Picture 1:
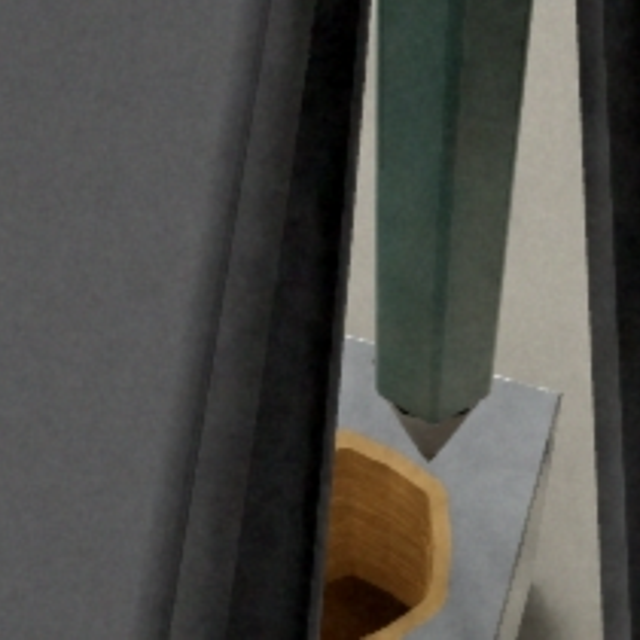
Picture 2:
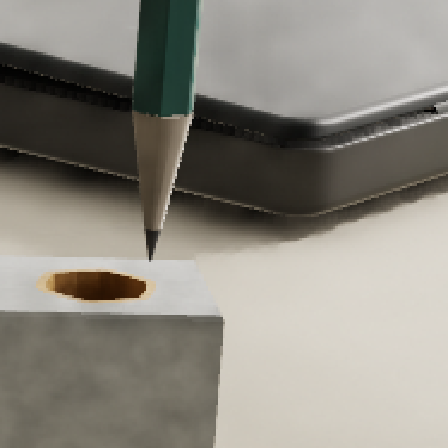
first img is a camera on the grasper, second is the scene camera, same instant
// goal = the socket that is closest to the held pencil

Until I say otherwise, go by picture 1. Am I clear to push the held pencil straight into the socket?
Not yet. Shift the held pencil 5.5 mm left and 4.2 mm closer to the camera. Then guide it straight in.
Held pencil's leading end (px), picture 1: (428, 459)
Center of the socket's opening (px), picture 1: (341, 545)
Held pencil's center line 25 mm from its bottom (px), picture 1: (436, 320)
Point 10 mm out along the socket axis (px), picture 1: (339, 500)
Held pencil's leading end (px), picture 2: (149, 261)
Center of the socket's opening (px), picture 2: (95, 285)
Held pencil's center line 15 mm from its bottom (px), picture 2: (160, 135)
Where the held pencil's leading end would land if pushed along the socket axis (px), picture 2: (147, 296)
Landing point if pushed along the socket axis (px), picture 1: (427, 479)
